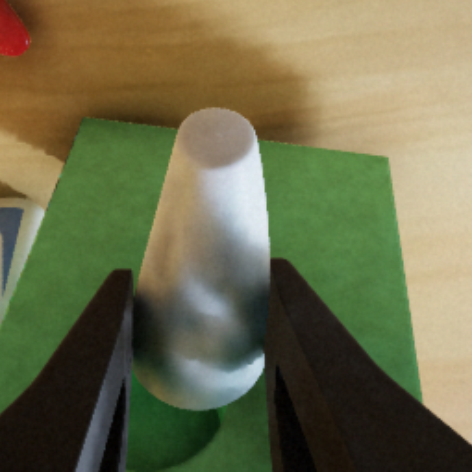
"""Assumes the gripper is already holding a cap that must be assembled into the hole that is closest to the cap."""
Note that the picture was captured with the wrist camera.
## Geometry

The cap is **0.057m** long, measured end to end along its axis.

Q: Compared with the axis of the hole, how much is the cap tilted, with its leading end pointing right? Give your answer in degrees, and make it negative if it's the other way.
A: 1

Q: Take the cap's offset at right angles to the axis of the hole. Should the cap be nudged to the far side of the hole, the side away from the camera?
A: Yes

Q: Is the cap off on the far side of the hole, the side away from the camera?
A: No

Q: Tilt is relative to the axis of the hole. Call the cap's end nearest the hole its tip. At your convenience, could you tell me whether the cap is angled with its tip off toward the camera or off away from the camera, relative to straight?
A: Away

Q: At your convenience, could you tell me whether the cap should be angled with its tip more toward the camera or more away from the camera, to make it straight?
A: Toward
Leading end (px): [196, 340]
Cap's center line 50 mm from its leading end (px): [214, 168]
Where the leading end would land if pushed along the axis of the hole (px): [190, 397]
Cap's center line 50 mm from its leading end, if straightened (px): [221, 108]
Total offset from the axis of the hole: 8.0 mm
